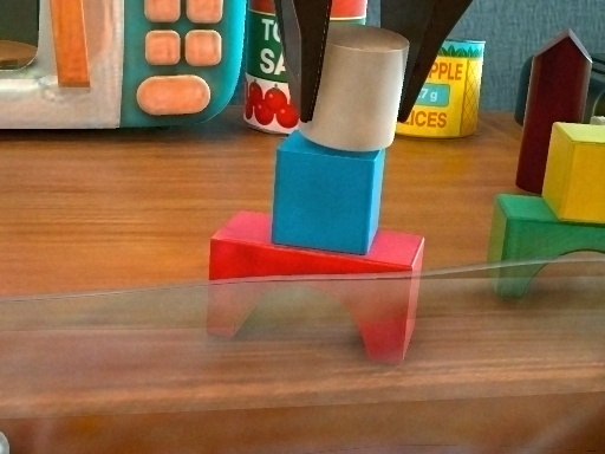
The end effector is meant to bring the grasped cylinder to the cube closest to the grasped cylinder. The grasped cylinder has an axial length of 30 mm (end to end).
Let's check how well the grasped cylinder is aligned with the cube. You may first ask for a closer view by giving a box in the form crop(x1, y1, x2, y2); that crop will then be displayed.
crop(220, 0, 440, 220)
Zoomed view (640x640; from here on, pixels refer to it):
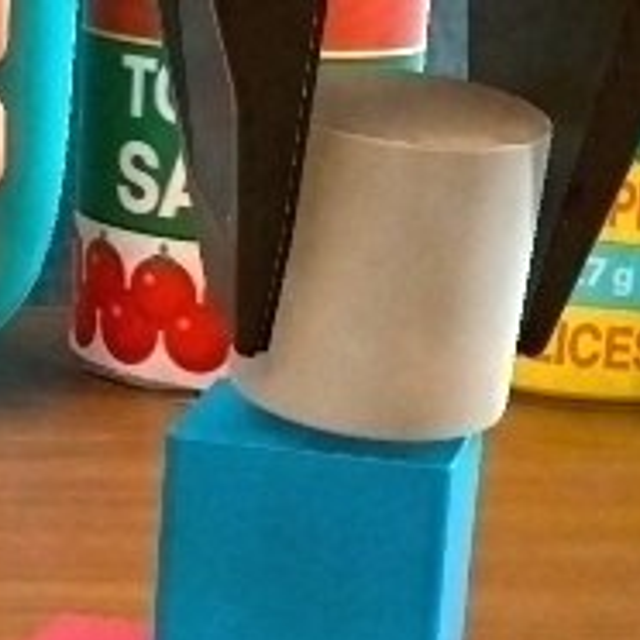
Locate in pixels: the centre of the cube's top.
x=329, y=417
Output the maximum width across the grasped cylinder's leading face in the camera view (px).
280
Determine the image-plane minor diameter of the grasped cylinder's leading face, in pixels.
96
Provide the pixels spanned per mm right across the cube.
9.8
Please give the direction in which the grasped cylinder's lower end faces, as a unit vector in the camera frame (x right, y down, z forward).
[-0.12, 0.90, 0.43]
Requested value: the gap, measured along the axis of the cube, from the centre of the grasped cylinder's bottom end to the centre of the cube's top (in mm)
3
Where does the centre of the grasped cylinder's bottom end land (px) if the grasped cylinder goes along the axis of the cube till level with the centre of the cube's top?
x=363, y=419
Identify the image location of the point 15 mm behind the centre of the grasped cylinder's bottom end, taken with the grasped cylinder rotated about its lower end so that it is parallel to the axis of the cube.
x=378, y=244
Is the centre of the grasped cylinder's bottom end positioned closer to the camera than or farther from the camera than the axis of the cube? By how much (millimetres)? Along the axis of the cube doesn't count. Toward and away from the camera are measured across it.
0 mm
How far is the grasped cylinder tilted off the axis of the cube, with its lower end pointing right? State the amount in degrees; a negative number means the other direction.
-3
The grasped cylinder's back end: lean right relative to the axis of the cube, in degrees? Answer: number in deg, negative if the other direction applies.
3
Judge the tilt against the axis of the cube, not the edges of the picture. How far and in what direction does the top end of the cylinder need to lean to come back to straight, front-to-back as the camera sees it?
7° away from the camera
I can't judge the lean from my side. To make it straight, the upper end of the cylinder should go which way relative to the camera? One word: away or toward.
away
